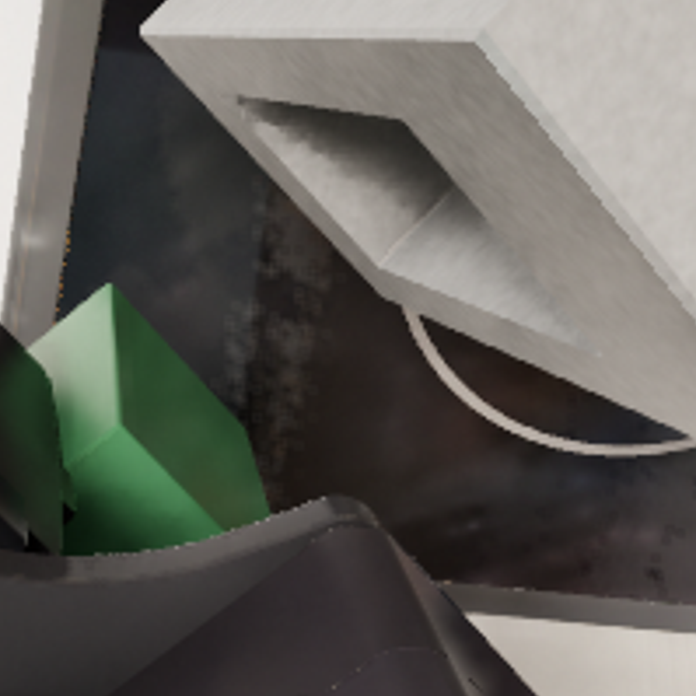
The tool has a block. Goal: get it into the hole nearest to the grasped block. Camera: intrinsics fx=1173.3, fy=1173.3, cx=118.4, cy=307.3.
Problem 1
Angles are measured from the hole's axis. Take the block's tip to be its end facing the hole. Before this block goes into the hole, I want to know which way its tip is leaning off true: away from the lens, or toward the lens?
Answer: Toward the lens
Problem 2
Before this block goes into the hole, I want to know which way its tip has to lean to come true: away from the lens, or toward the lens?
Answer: Away from the lens
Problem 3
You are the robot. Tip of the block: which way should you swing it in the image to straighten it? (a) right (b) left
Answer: b
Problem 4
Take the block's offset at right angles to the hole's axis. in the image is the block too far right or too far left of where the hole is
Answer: too far right
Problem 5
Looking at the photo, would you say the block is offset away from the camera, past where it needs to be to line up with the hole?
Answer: Yes
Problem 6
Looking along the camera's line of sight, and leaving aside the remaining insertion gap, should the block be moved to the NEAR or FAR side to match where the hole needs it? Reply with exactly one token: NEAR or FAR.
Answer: NEAR
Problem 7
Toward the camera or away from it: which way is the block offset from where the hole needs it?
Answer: Away
